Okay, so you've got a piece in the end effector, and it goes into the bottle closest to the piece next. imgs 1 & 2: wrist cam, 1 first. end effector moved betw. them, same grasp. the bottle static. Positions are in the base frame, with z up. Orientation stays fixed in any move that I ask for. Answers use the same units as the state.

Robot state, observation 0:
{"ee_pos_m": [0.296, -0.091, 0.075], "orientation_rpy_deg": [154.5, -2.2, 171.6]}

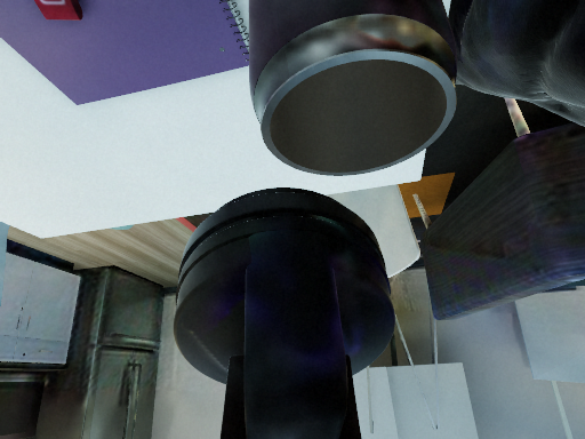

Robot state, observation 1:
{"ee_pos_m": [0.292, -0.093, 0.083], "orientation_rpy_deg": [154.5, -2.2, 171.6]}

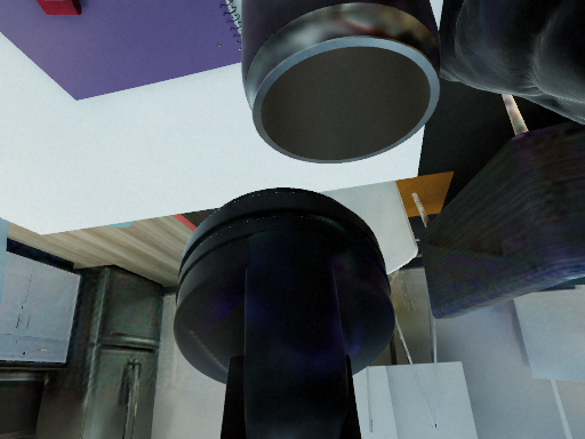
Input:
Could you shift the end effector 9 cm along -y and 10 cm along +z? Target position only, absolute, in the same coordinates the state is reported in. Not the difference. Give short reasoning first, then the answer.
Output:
Now at [0.292, -0.093, 0.083]
Move by [0.000, -0.090, 0.100]
x: 0.292 + 0.000 = 0.292
y: -0.093 - 0.090 = -0.183
z: 0.083 + 0.100 = 0.183
=> [0.292, -0.183, 0.183]
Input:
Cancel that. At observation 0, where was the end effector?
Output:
[0.296, -0.091, 0.075]
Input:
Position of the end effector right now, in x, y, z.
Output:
[0.292, -0.093, 0.083]
